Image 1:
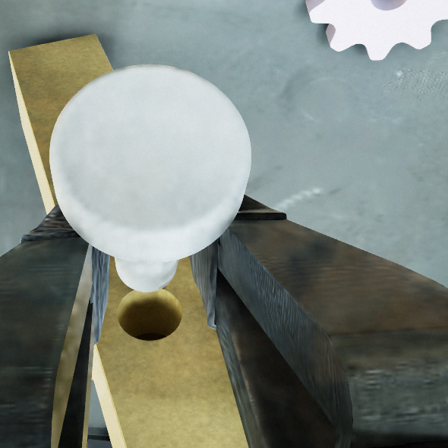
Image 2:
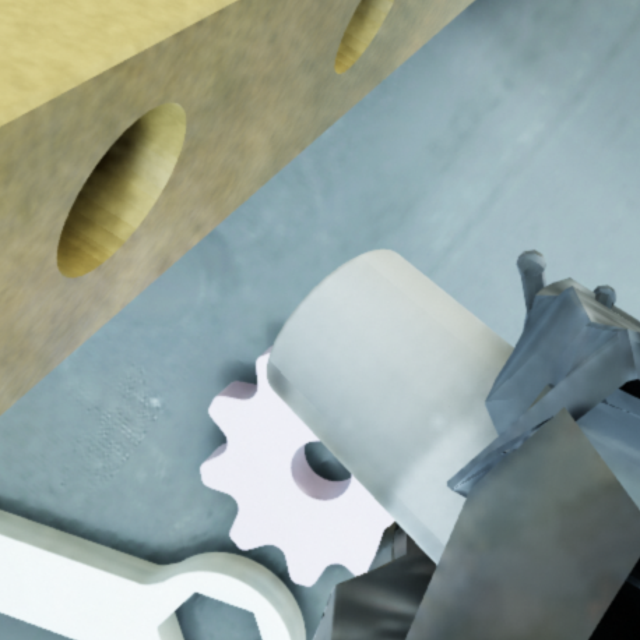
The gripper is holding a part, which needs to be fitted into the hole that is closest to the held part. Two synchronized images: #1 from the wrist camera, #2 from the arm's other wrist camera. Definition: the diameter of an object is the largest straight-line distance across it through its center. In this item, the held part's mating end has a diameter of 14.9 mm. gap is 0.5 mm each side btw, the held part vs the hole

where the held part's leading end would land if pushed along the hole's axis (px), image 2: (123, 189)
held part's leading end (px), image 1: (146, 262)
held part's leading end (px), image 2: (334, 319)
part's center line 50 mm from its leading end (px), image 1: (149, 160)
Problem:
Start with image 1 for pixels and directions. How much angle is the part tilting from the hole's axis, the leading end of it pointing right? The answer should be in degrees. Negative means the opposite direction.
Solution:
-1
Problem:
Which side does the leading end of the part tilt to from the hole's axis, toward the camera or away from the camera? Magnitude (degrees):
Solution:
away, 21°
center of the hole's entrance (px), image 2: (125, 190)
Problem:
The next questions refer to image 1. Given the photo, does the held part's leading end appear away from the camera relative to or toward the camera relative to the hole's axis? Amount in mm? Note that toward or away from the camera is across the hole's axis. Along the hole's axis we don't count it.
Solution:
toward, 0.4 mm
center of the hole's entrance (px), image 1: (149, 312)
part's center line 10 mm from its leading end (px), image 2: (428, 406)
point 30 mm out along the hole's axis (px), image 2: (454, 394)
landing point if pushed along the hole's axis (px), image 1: (148, 314)
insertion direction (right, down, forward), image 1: [0.06, 0.75, 0.66]
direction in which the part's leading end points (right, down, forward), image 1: [0.03, 0.47, 0.88]
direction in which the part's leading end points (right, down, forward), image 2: [-0.71, -0.58, 0.40]
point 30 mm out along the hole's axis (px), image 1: (146, 229)
